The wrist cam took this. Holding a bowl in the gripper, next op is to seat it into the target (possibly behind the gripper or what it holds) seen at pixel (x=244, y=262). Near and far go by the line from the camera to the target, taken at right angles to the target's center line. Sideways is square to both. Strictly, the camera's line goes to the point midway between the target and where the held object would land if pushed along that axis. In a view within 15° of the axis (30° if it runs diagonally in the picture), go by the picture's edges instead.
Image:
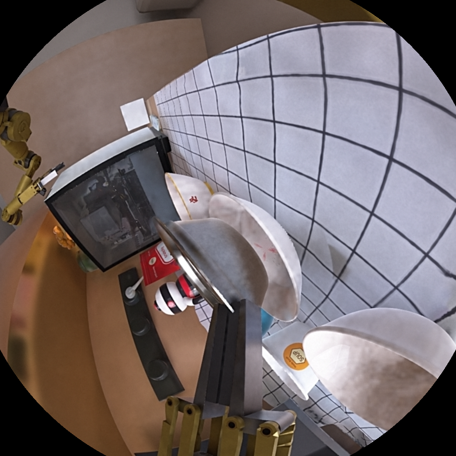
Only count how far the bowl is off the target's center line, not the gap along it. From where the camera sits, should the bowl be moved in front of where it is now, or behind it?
behind
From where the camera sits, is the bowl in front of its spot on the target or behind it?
in front
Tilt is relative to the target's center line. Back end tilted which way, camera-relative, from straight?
Toward the camera.
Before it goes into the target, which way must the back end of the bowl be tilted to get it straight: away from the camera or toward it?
The back end must be tilted 4° away from the camera.
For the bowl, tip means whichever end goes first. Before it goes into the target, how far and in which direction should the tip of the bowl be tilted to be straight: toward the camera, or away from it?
4° toward the camera
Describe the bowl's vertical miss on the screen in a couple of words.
Too far up
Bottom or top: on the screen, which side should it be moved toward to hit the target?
bottom
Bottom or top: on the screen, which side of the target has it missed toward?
top
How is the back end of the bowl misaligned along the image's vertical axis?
Tilted down
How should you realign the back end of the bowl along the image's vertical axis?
Tilt it up
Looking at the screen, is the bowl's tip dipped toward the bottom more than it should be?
No
